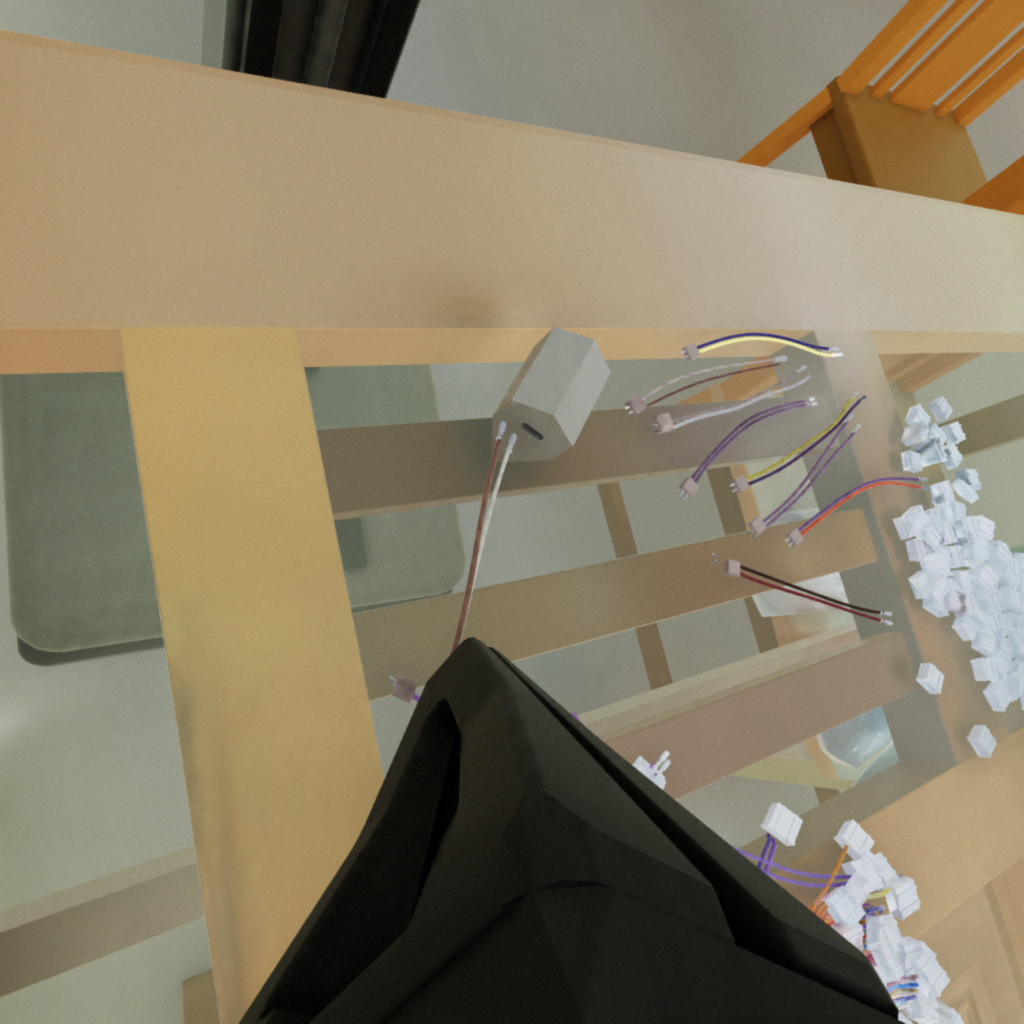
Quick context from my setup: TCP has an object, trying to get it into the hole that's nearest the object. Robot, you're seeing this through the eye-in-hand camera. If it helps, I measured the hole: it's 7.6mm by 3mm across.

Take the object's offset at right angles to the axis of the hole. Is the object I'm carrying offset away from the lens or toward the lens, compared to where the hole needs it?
It's offset toward the lens.
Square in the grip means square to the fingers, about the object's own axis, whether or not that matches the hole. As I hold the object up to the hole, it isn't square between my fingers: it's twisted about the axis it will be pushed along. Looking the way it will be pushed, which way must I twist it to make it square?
Counterclockwise
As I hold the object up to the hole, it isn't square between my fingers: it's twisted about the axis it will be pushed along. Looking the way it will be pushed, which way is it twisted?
Clockwise
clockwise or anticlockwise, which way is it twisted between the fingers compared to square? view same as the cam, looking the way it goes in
clockwise
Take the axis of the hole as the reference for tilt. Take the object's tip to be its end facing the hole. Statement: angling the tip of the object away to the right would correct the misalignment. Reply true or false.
true
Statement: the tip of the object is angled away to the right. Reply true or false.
false
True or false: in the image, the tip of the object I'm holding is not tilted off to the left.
False
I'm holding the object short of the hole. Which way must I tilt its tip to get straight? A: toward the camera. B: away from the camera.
A
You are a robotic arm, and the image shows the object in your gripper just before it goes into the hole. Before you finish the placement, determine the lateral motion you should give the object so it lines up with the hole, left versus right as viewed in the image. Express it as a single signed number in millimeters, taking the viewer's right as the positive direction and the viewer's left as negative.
+6 mm
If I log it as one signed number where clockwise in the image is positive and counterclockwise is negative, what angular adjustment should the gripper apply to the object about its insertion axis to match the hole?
-17°
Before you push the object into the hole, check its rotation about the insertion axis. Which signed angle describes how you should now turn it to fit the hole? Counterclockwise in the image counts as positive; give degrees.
+17°
